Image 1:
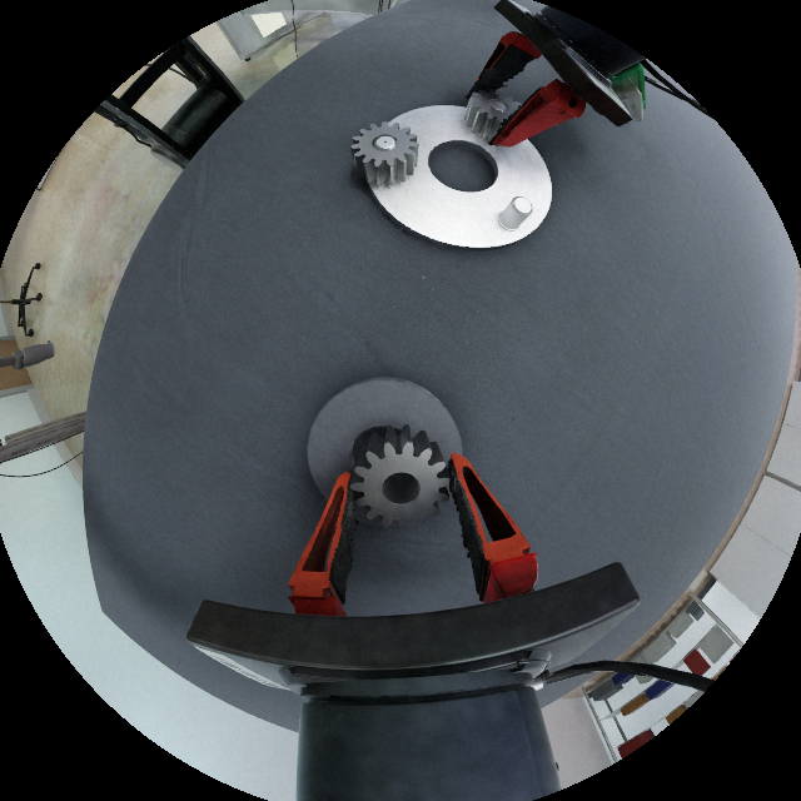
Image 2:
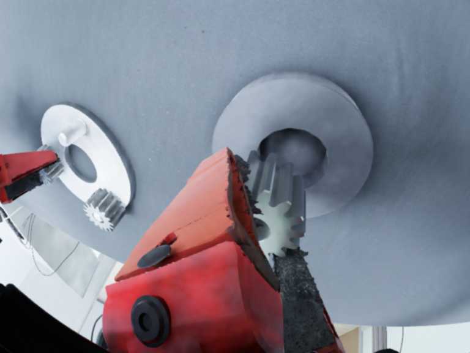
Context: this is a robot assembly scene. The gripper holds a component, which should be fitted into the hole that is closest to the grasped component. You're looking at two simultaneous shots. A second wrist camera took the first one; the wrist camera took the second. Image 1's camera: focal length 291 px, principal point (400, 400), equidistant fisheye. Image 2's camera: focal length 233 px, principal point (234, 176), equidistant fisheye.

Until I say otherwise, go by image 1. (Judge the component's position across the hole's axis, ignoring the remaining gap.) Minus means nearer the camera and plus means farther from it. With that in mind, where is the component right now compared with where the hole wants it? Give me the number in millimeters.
-11.5 mm

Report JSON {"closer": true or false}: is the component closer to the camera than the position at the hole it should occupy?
{"closer": true}

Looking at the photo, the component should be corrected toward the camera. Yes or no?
No

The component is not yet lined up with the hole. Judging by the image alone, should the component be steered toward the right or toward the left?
Toward the left
